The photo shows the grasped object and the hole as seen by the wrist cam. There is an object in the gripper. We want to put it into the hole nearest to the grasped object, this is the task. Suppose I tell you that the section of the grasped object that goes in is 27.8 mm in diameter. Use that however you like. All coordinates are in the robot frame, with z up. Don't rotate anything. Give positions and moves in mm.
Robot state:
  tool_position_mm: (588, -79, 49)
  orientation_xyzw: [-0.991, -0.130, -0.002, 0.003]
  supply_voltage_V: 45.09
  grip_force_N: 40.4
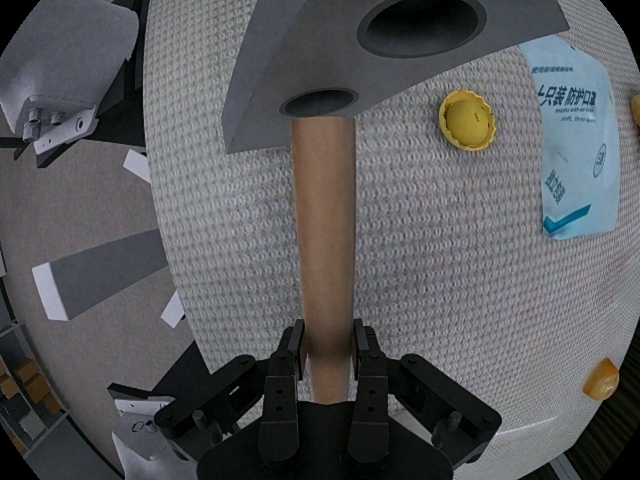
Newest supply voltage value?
45.09 V
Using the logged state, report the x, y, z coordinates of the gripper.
(588, -79, 49)
